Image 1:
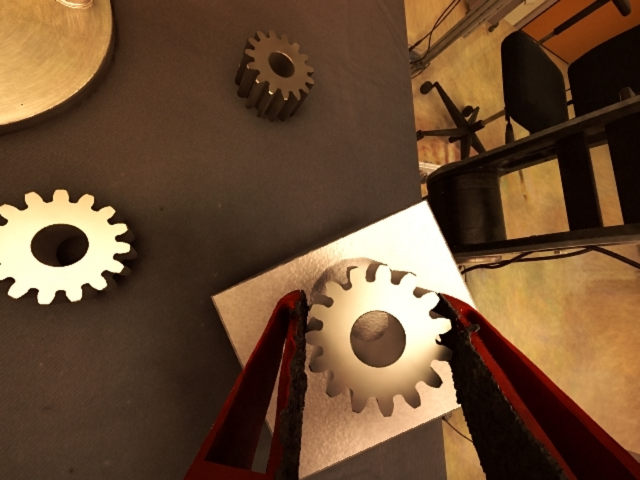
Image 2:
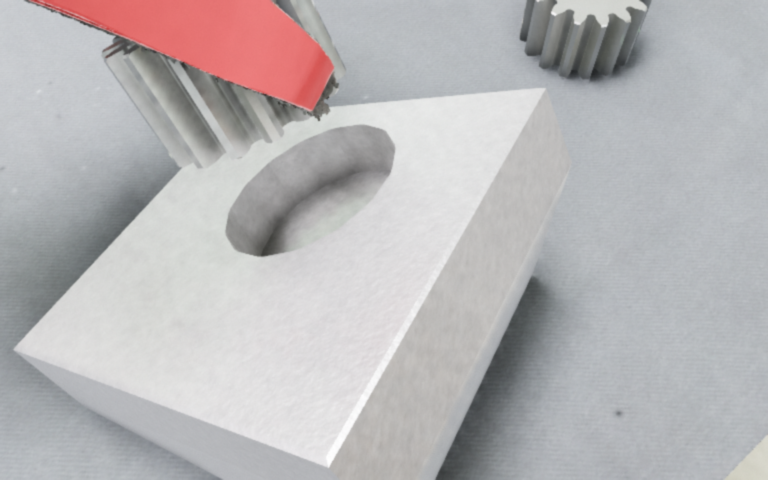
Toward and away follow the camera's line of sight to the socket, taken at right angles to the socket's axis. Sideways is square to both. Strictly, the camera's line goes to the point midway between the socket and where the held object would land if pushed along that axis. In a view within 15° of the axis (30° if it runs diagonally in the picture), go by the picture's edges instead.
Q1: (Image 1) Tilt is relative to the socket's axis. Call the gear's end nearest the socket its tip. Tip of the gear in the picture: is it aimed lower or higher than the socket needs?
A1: lower
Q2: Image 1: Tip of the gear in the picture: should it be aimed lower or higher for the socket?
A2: higher
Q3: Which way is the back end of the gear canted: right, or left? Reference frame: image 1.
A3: It's canted left.
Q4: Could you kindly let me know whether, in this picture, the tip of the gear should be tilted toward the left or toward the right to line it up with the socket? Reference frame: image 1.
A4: The tip should be tilted toward the left.
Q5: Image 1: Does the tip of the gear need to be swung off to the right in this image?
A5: No.
